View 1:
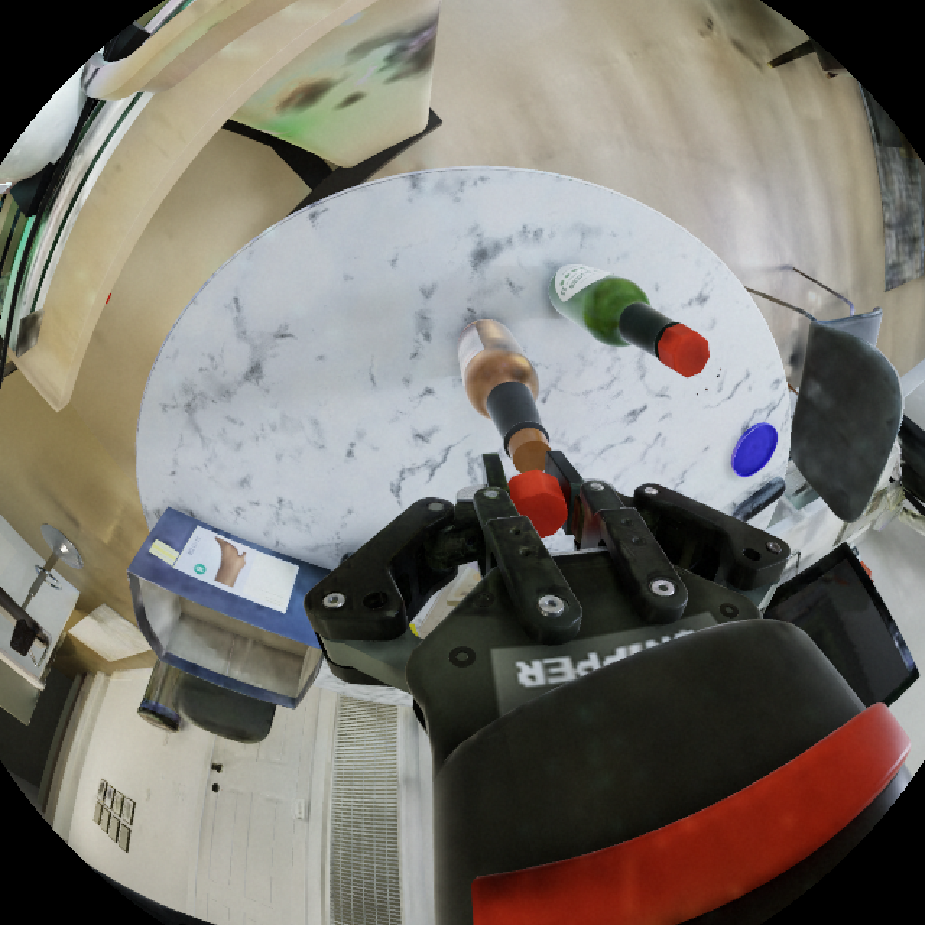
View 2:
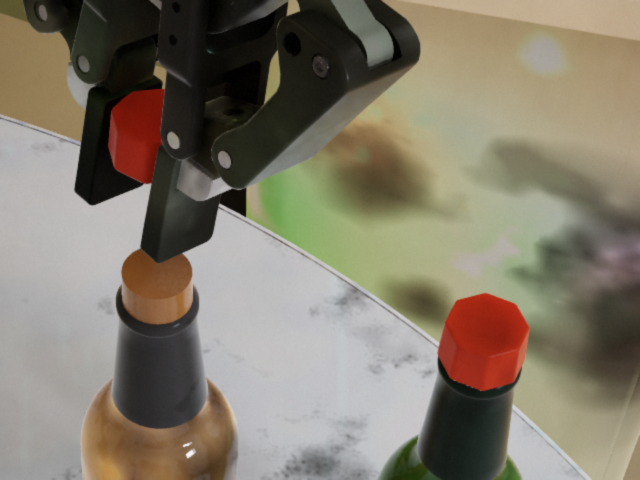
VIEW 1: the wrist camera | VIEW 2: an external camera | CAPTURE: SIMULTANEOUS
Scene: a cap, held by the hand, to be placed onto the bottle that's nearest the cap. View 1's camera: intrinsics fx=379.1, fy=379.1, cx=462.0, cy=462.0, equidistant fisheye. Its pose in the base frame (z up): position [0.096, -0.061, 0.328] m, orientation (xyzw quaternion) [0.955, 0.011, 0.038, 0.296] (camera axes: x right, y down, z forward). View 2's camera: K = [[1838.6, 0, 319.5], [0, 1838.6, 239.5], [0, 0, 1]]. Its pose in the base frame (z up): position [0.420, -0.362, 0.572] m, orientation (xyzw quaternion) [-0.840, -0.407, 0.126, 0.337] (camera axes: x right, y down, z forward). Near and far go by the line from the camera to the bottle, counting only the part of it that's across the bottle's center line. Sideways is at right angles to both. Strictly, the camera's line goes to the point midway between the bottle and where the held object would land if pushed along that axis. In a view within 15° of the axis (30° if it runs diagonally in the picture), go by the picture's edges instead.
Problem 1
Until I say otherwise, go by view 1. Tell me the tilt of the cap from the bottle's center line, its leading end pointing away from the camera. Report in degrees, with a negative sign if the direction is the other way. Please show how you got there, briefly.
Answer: If it were straight, the cap would be seen about 42° from end-on
It's seen about 38° from end-on
Its rear end leans 42 - 38 = 4° nearer to the camera, so its leading end points further from the camera
=> 4
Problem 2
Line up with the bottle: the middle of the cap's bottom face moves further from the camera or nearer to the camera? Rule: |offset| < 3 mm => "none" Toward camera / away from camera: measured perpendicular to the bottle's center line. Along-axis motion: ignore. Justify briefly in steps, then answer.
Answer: View 1: leading end at (530,495), bottle at (532,458)
View 2: leading end at (153,153), bottle at (156,271)
Let g be the gap along the axis, d the offset away from view 1's camera, and s the offset to the right in view 1
s ≈ -6.3 mm
In view 1 it looks 13.5 mm out along the axis: 0.6 g + 0.8 d + 0.02 s = 13.5
In view 2 it looks 32.1 mm out along the axis: 0.66 g - 0.66 d - 0.37 s = 32.1
Solving: g = 35.5 mm, d = -9.6 mm
=> Further
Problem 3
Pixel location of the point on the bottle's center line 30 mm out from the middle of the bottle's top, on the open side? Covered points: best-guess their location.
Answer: (547,497)
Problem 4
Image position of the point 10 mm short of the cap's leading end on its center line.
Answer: (536,510)
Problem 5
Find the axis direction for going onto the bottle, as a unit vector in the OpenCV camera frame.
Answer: [-0.07, -0.57, 0.82]
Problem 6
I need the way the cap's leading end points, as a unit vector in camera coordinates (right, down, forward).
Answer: [-0.06, -0.50, 0.86]
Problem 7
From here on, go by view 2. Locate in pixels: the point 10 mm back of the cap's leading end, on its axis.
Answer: (155,126)
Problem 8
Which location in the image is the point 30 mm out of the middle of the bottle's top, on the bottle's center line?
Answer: (156,199)
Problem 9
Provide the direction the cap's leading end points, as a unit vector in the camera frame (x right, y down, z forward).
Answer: [-0.11, 0.71, 0.70]
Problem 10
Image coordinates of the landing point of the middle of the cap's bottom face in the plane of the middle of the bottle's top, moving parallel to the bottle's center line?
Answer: (154,241)
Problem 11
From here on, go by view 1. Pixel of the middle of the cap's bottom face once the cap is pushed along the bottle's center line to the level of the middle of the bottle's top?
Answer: (514,447)
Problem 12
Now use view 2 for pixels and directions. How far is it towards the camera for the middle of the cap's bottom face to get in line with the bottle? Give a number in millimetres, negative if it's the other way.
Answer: 11.4
